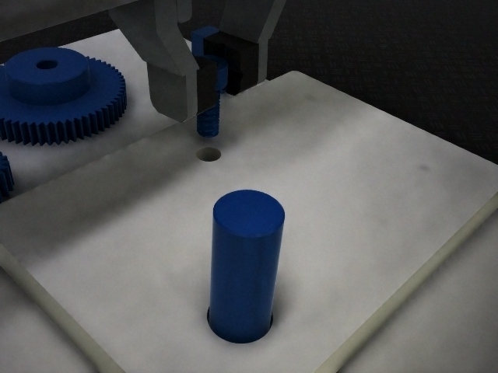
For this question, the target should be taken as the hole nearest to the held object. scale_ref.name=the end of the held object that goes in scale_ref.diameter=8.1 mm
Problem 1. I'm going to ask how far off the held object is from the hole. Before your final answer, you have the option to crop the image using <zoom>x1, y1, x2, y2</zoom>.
<zoom>150, 100, 250, 200</zoom>
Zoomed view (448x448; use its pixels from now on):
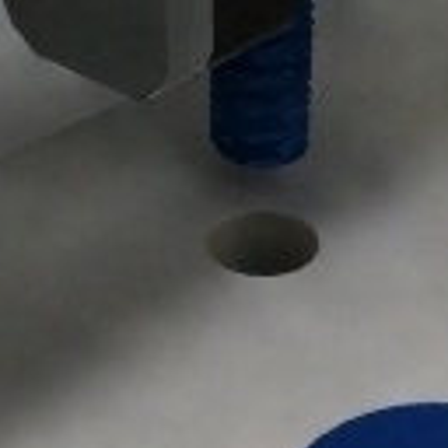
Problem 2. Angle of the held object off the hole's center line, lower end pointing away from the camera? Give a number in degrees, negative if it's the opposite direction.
-0.8
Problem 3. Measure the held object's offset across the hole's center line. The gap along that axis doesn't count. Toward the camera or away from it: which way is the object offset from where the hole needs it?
Away
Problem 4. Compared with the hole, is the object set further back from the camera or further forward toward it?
Further back
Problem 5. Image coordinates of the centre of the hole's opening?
(262, 241)
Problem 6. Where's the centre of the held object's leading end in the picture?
(259, 141)
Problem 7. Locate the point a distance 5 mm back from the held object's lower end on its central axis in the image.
(260, 89)
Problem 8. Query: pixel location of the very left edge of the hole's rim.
(206, 240)
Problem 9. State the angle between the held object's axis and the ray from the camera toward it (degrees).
57.8°
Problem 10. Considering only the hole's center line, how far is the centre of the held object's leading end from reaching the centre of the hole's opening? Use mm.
2.9 mm
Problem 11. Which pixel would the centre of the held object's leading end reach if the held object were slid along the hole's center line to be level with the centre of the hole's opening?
(258, 171)
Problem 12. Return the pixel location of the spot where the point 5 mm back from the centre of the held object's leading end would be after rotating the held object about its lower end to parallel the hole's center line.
(260, 89)
